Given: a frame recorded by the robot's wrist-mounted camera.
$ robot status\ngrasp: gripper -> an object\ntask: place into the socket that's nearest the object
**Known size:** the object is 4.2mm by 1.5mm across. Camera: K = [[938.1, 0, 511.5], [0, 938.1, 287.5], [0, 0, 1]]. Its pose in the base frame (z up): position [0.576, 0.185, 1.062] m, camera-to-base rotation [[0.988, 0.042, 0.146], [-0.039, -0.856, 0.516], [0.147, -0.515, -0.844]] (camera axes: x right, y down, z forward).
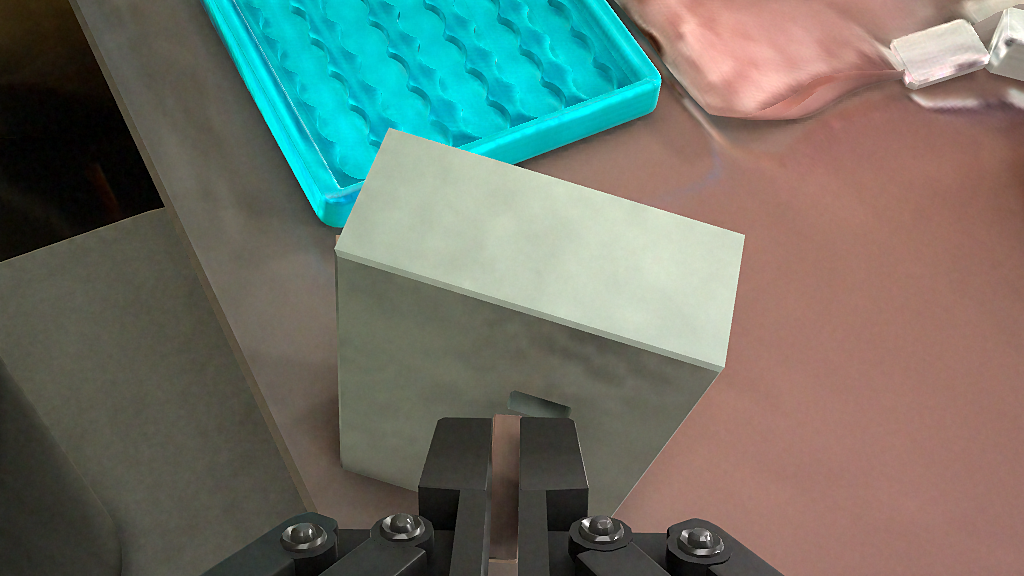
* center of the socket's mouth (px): (538, 408)
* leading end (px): (508, 416)
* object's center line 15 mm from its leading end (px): (503, 514)
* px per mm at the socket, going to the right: 6.8
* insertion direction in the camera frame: [0.25, -0.81, 0.54]
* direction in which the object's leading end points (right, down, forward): [0.04, -0.81, 0.58]
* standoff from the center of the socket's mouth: 2.5 mm
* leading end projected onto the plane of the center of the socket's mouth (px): (512, 401)

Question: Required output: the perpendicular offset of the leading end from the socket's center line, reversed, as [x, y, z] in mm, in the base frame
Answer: [3.8, -1.2, 0.5]

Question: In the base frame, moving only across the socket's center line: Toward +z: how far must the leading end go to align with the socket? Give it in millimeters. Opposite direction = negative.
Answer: 0.5

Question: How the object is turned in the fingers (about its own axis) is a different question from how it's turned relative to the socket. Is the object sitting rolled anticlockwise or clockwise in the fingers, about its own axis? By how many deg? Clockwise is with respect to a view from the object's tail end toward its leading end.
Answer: 5° clockwise

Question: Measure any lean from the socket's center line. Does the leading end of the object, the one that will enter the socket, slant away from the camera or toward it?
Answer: away

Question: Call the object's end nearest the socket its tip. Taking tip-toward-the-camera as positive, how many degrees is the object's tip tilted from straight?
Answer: -3 degrees

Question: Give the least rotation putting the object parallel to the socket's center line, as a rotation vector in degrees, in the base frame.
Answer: [4, -1, -12]

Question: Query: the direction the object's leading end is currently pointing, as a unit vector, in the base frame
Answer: [0.09, 0.99, -0.06]

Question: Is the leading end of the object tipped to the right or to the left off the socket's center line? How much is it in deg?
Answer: 12° left

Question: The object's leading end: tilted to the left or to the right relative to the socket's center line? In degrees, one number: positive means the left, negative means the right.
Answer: 12
